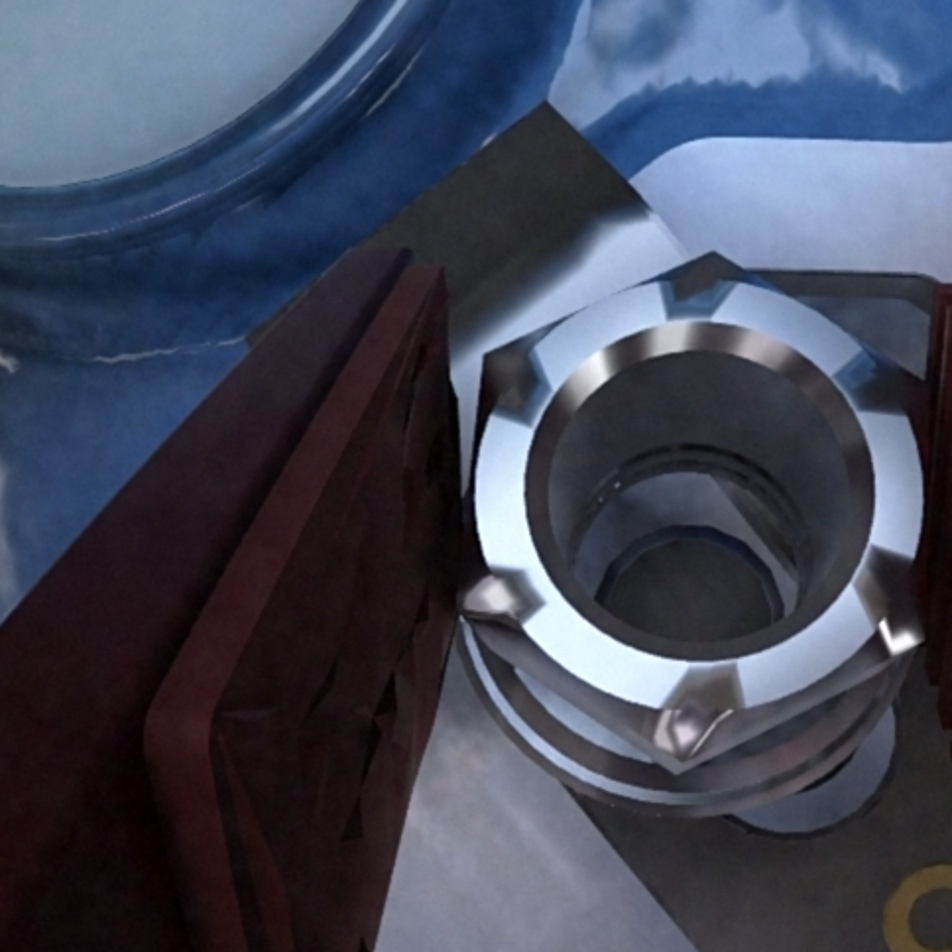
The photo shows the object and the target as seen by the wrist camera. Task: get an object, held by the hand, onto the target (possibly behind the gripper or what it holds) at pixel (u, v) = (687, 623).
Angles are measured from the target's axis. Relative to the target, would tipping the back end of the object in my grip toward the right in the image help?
No

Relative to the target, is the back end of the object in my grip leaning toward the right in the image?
Yes

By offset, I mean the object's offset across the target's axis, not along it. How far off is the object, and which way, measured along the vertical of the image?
3.4 mm toward the top

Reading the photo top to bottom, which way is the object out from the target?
Toward the top

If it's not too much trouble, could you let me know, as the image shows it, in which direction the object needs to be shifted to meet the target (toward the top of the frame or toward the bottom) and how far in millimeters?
Toward the bottom of the frame, 3.4 mm

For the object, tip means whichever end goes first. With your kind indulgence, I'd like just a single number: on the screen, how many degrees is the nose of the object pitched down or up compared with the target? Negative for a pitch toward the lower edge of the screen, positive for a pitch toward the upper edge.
-12°
